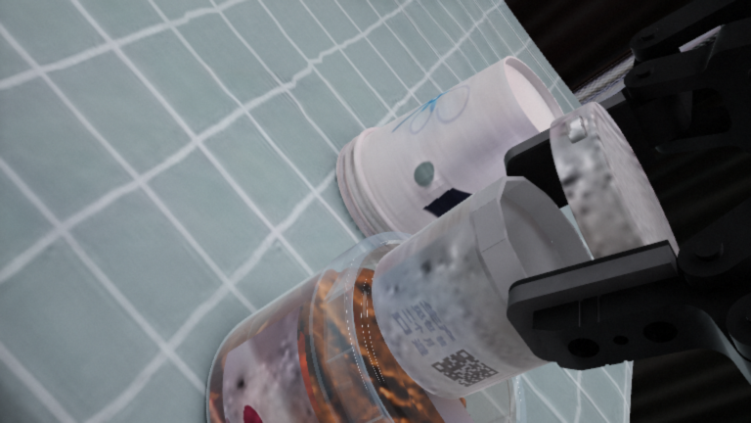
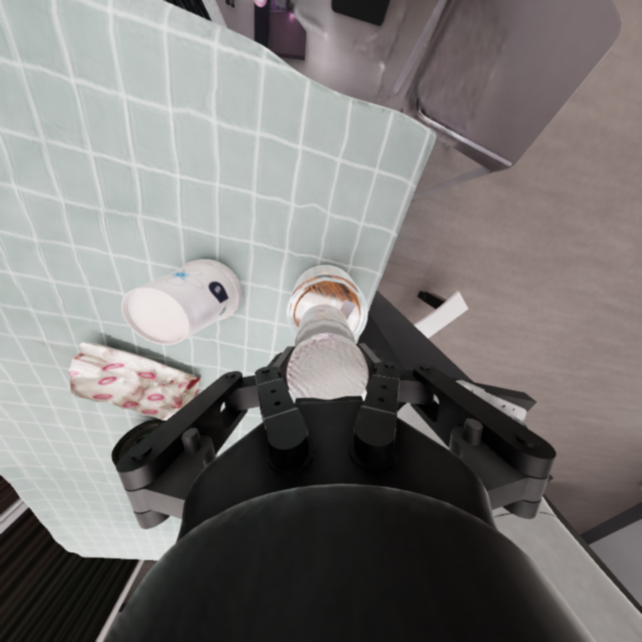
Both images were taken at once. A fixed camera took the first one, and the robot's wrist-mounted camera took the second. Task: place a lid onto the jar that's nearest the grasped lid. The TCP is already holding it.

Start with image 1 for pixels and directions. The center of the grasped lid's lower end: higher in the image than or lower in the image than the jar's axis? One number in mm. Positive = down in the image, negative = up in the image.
-2.2
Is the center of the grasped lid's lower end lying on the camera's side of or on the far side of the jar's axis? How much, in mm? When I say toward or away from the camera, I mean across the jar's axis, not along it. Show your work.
Image 1: leading end at x=601, y=218, jar at x=554, y=253
Image 2: leading end at x=326, y=368, jar at x=325, y=352
Let g be the gap along the axis, d the offset away from image 1's camera, and s the offset downward in image 1
s ≈ -2.2 mm
In image 1 it looks 14.2 mm out along the axis: 0.93 g + 0.36 d = 14.2
In image 2 it looks 0.3 mm across the axis (right is positive): -0.78 d + 0.62 s = 0.3
Solving: g = 16.1 mm, d = -2.1 mm
So: 2.1 mm to the camera's side
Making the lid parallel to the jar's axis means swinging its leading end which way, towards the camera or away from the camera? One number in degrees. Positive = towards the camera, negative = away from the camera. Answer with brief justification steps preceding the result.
If it were straight, the lid would be seen about 73° from end-on
It's seen about 79° from end-on
Its back end leans 79 - 73 = 6° away from the camera, so its leading end points towards the camera
So: -6
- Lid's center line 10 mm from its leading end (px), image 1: x=640, y=202
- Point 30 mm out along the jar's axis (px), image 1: x=658, y=197
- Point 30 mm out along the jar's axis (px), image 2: x=327, y=379
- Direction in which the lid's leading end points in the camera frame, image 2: [0.00, -0.29, 0.96]
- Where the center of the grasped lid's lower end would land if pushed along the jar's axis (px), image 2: x=325, y=355
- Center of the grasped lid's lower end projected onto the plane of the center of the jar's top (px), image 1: x=547, y=247
